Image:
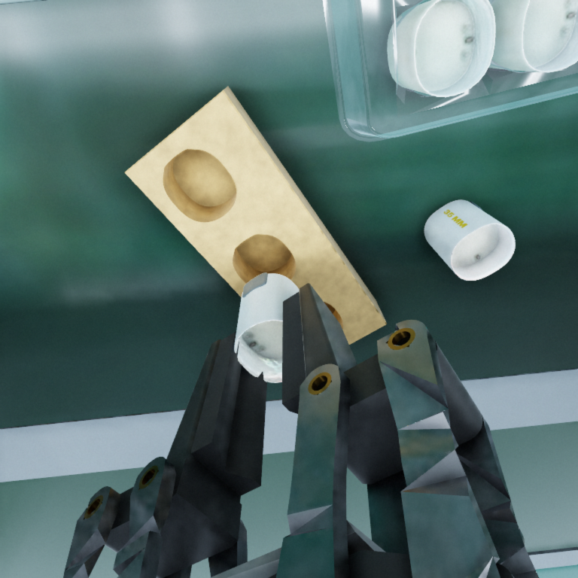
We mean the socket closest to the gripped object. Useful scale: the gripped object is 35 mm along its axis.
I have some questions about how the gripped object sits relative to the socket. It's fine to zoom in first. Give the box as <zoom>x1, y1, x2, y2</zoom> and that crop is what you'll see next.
<zoom>160, 180, 340, 360</zoom>
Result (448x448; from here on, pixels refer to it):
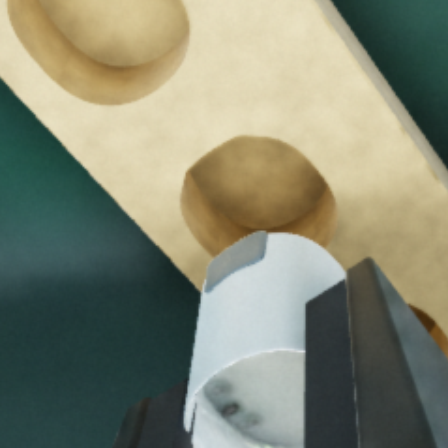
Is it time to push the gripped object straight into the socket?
No. Shift the gripped object 4 mm left and 7 mm toward the camera. Then slide it straight in.
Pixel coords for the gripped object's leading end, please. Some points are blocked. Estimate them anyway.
(281, 300)
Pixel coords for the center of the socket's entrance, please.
(259, 209)
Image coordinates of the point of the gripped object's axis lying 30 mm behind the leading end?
(283, 406)
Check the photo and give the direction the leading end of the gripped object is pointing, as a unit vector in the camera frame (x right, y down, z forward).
[-0.05, -0.52, 0.86]
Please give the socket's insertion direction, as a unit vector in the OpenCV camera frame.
[-0.06, -0.52, 0.85]
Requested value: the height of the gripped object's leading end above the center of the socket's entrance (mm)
22 mm
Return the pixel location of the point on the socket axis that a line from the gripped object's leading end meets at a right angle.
(260, 267)
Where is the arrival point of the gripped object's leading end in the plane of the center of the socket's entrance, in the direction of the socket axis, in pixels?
(278, 239)
